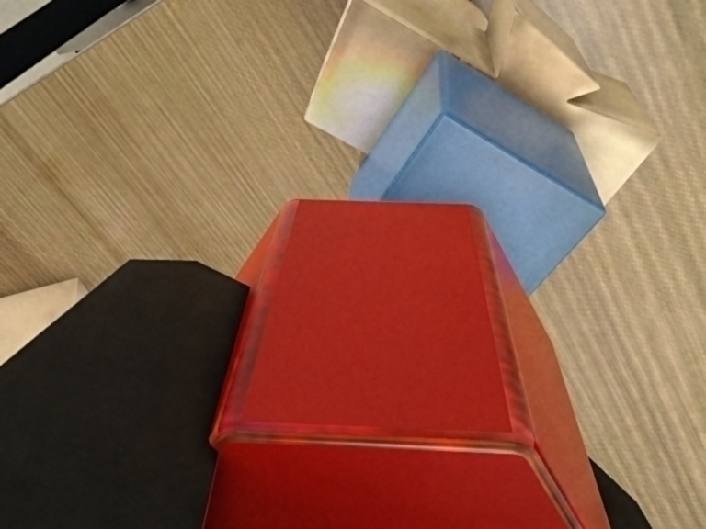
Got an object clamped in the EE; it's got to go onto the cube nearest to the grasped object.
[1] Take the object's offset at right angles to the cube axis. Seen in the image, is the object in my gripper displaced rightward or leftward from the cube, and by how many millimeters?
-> Leftward, 12.7 mm
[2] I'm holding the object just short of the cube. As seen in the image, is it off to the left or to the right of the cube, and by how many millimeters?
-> To the left, 12.7 mm
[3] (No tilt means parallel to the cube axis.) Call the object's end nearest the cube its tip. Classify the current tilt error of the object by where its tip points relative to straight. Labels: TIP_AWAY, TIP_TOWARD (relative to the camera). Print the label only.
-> TIP_AWAY
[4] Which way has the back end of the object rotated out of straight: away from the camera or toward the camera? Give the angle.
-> Toward the camera, 4°
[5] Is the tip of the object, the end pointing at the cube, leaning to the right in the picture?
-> No
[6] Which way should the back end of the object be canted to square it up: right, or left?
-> It should be canted left.
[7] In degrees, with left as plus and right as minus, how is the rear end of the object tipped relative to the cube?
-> -2°
